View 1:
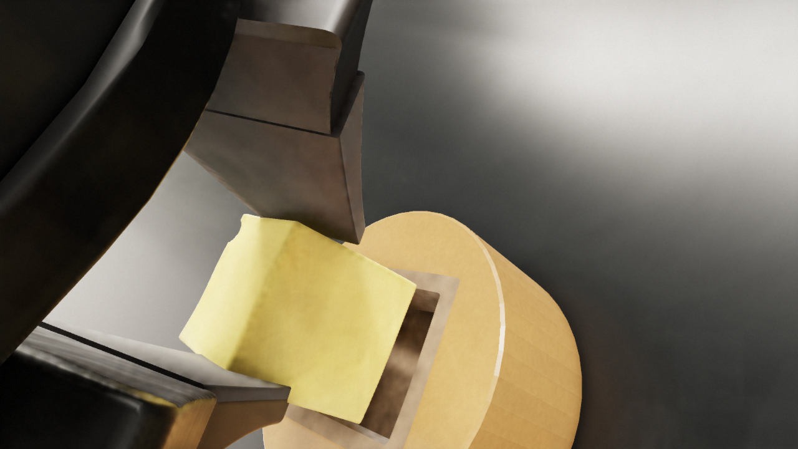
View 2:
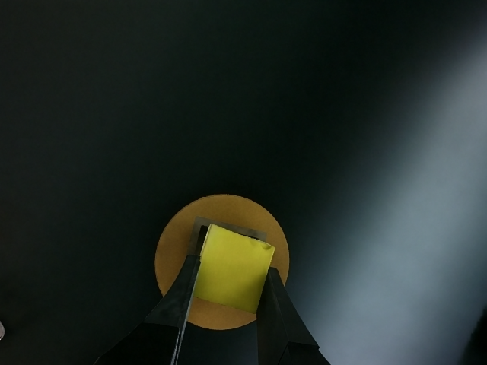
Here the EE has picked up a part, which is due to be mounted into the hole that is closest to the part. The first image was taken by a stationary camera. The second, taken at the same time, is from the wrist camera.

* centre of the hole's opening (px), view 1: (364, 350)
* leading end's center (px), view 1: (353, 336)
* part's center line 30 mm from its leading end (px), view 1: (249, 292)
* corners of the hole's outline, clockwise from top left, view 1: (347, 277), (442, 292), (388, 446), (295, 402)
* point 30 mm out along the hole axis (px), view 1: (271, 306)
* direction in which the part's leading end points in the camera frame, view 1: [0.72, 0.44, 0.53]
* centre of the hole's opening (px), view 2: (223, 261)
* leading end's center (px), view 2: (227, 262)
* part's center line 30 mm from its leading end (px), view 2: (232, 268)
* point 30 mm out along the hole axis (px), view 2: (227, 275)
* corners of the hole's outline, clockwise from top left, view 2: (200, 225), (259, 237), (246, 298), (186, 287)
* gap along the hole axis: 4 mm
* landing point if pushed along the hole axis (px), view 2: (227, 260)
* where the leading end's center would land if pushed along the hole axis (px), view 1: (365, 342)
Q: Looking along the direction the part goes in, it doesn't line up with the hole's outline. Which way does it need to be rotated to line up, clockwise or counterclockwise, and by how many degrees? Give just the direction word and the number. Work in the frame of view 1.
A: counterclockwise 5
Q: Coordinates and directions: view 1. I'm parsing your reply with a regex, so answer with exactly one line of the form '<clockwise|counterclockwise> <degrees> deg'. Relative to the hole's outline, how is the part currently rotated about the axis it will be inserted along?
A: clockwise 5 deg
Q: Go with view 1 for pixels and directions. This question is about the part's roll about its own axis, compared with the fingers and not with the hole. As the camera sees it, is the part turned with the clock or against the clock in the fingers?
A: with
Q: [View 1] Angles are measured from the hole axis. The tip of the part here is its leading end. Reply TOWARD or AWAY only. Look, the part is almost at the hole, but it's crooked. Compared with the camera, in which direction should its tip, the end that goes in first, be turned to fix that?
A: AWAY
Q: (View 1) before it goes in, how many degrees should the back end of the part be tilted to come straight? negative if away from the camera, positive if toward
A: +6°
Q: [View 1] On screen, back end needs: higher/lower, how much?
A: Higher, 2°
